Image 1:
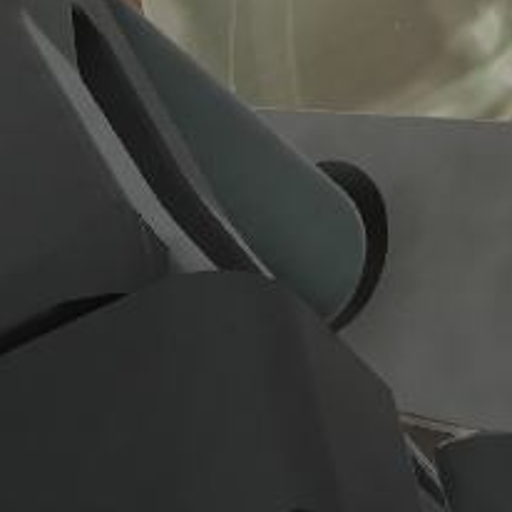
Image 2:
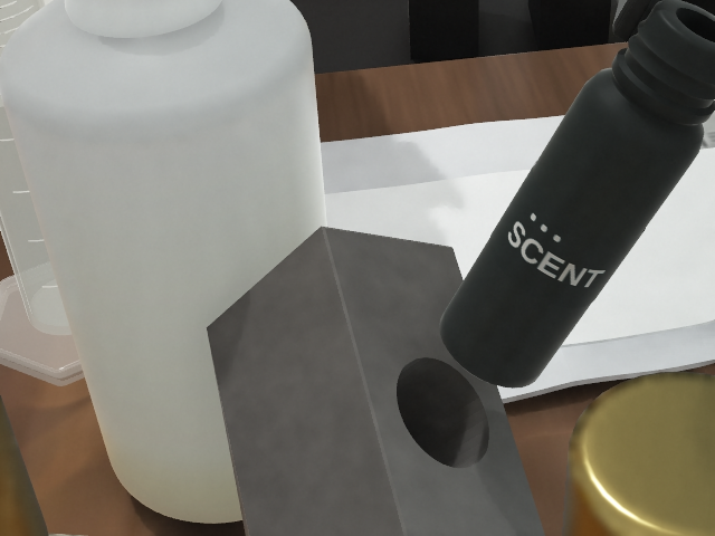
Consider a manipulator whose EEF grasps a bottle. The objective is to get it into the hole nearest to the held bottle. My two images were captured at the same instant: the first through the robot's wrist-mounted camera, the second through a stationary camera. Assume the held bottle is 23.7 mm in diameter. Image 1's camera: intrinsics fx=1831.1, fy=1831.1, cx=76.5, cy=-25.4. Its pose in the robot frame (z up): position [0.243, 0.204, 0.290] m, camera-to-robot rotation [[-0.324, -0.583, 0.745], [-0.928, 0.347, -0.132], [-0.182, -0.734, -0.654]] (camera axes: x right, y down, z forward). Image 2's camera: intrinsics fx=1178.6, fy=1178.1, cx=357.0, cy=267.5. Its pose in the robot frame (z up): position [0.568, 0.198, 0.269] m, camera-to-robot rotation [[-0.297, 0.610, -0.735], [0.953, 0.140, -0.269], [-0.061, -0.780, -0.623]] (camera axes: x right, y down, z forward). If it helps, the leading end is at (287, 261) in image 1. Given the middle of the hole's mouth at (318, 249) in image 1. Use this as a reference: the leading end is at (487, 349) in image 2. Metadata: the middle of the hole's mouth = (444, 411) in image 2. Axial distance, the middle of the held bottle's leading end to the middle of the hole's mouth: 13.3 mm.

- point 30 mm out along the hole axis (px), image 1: (159, 196)
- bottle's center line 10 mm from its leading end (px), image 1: (253, 235)
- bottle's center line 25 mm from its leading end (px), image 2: (544, 264)
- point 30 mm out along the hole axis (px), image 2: (543, 348)
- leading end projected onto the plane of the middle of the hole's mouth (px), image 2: (446, 377)
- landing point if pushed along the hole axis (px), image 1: (355, 283)
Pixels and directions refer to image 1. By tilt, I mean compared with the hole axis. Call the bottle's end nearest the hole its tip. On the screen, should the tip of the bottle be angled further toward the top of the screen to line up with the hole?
Yes
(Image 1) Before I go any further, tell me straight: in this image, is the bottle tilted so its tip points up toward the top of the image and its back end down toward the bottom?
No
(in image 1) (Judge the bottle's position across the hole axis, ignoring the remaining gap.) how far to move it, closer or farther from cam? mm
farther, 8.6 mm
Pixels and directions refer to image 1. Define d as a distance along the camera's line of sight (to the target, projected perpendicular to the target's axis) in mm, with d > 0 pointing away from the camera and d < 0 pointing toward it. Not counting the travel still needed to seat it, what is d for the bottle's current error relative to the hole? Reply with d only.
-8.6
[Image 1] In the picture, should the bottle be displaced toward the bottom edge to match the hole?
No
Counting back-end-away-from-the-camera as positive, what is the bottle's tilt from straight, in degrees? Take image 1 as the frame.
-15 degrees
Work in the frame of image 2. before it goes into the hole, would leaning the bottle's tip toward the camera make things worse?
no
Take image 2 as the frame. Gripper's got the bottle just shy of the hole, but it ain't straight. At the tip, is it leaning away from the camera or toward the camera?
Away
